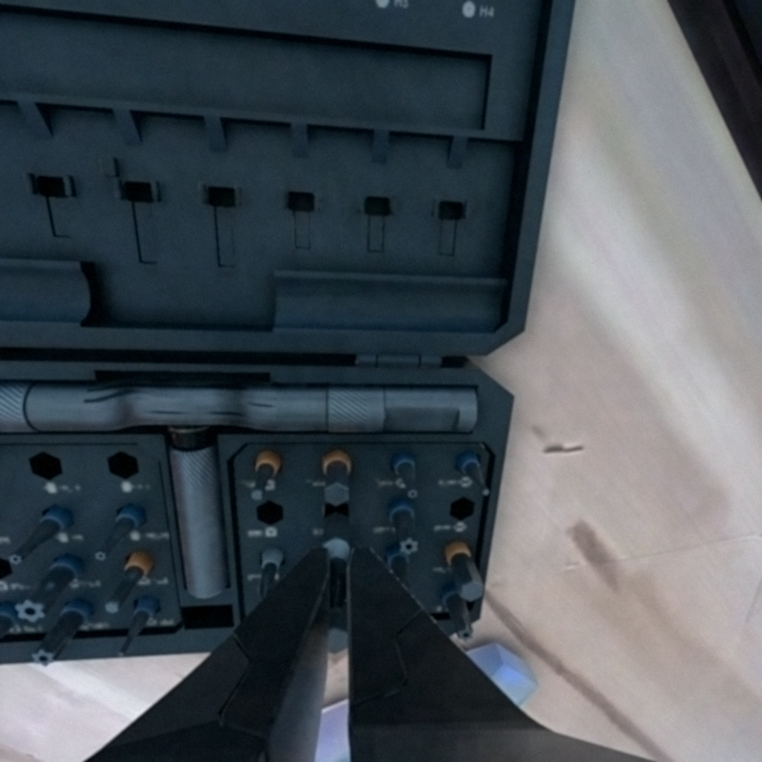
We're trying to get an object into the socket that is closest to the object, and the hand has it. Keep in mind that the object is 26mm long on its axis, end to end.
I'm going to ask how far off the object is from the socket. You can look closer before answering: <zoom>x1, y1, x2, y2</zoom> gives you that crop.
<zoom>240, 430, 430, 620</zoom>
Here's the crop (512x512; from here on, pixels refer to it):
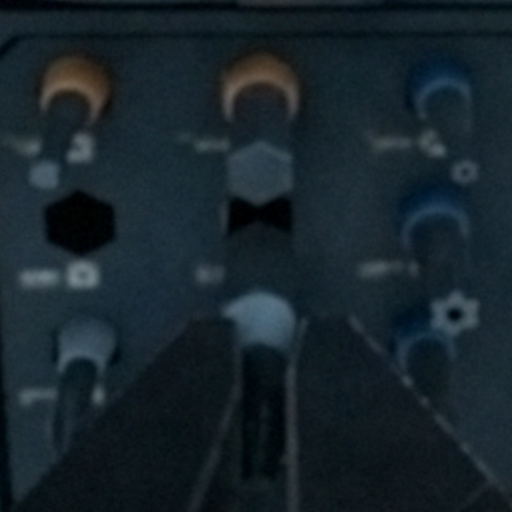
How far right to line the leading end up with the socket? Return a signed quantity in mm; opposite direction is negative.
0
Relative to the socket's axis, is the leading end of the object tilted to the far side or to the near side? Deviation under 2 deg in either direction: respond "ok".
ok
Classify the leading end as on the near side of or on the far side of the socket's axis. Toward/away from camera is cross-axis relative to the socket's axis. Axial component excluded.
Near side
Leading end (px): (259, 249)
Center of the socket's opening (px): (259, 219)
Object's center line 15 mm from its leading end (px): (258, 371)
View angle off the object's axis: 38 deg
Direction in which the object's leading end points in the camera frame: [-0.10, -0.32, 0.94]
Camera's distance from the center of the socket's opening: 11.6 cm
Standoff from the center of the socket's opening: 9 mm
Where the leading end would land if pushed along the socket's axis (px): (260, 194)
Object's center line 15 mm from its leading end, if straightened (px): (257, 368)
